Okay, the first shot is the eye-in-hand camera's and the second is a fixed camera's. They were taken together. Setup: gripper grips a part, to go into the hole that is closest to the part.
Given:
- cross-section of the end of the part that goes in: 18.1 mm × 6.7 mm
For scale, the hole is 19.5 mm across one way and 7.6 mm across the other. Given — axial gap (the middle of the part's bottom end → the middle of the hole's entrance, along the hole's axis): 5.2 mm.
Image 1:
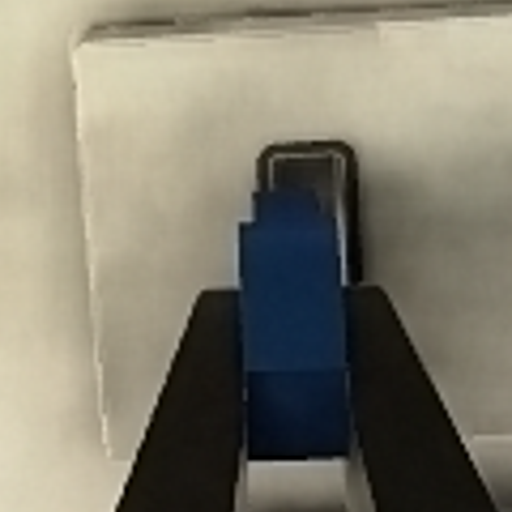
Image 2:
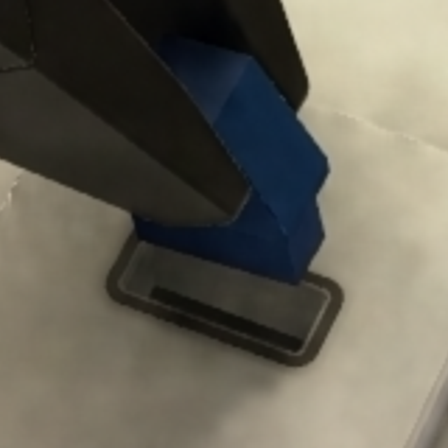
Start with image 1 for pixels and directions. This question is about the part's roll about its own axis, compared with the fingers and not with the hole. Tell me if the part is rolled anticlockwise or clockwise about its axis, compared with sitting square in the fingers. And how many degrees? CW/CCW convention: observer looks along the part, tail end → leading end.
0°

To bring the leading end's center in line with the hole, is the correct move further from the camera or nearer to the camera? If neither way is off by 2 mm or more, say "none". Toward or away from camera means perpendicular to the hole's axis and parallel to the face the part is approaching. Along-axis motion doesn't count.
none

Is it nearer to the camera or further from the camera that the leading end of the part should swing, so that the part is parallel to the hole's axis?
Further

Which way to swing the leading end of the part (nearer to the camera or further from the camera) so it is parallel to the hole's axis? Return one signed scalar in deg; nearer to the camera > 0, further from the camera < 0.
-10

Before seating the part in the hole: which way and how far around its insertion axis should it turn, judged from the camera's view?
counterclockwise 2°

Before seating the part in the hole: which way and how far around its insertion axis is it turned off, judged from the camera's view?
clockwise 2°

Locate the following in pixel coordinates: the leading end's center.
[286, 264]

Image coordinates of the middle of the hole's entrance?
[311, 241]

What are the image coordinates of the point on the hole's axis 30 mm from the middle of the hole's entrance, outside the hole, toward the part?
[332, 355]

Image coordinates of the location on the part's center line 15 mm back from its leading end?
[291, 345]

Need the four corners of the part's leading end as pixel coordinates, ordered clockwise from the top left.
[253, 190], [316, 188], [318, 335], [257, 337]

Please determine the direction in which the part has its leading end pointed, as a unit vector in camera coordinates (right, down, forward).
[-0.03, -0.32, 0.95]

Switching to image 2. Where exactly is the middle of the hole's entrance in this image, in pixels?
[224, 290]

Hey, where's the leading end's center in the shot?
[231, 238]

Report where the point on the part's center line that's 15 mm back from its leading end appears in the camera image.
[206, 146]

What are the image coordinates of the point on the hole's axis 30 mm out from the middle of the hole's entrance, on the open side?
[223, 126]

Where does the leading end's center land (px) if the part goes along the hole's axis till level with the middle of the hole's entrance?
[231, 265]

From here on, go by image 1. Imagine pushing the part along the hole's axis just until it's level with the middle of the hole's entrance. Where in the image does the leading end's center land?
[284, 248]
